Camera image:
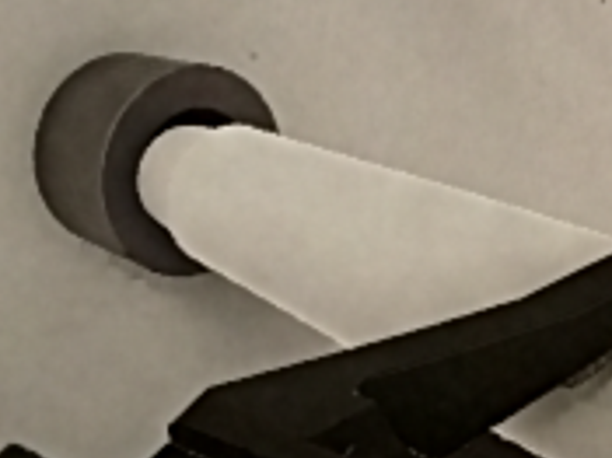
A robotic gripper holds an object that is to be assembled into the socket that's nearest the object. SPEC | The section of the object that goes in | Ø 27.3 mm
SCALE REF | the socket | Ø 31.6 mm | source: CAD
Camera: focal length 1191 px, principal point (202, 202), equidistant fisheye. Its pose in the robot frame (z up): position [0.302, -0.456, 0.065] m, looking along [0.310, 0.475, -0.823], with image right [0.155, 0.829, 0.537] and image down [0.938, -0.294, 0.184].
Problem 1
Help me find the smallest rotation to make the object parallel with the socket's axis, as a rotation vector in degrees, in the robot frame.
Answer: [-5, 0, 0]
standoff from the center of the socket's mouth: 3.6 mm

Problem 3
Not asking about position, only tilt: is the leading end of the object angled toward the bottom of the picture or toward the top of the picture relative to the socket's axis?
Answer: up

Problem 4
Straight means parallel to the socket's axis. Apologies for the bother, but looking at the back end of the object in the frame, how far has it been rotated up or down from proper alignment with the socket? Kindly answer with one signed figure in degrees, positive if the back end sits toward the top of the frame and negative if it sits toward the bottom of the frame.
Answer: -3°
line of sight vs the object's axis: 30°
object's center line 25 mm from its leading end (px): (234, 197)

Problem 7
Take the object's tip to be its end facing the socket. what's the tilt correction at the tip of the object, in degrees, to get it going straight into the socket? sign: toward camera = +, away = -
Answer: +4°

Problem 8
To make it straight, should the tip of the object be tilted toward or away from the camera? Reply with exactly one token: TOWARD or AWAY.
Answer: TOWARD
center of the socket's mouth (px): (196, 172)
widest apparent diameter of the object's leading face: 102 px
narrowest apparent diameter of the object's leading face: 88 px

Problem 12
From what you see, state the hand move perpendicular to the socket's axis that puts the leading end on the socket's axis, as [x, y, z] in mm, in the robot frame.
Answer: [1.7, 6.0, 0.0]
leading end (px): (182, 175)
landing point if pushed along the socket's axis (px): (174, 172)
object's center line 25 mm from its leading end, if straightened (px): (242, 194)

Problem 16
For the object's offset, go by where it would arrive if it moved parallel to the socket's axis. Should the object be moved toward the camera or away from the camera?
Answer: away from the camera

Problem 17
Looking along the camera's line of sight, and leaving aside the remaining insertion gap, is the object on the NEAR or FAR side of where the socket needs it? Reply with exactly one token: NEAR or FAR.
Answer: NEAR
